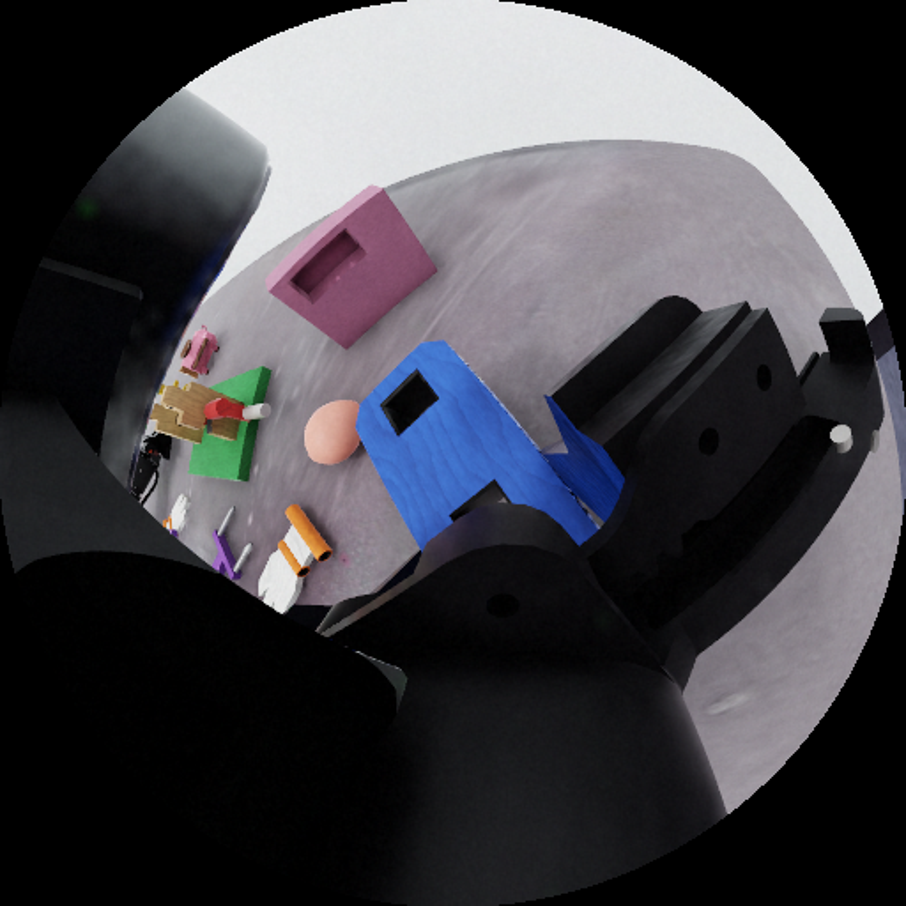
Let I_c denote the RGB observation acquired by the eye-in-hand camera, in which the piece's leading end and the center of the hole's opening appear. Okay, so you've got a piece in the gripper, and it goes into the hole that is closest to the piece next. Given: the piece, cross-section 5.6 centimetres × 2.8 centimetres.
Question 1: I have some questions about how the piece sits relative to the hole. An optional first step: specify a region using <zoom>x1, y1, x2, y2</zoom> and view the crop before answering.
<zoom>170, 190, 590, 610</zoom>
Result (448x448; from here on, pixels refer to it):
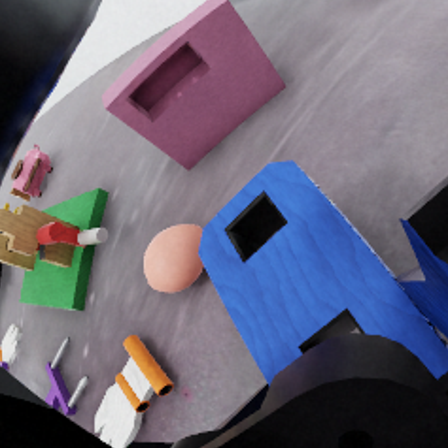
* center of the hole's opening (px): [168, 82]
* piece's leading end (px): [252, 207]
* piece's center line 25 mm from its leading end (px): [279, 246]
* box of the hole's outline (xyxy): [124, 41, 211, 122]
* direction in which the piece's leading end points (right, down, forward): [-0.52, -0.75, 0.40]
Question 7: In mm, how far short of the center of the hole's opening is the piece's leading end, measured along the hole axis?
Can't tell exactly at this size: roughly 115 to 141 mm. A closer look would settle it.
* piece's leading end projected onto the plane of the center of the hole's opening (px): [170, 93]
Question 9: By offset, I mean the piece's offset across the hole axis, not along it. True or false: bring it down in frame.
False
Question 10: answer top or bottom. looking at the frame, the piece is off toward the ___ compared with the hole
bottom
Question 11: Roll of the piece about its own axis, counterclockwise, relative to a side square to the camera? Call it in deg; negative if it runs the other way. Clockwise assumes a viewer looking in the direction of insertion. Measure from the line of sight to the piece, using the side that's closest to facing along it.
+15
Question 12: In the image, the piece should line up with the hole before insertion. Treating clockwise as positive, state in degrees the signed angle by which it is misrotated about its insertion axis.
-5°
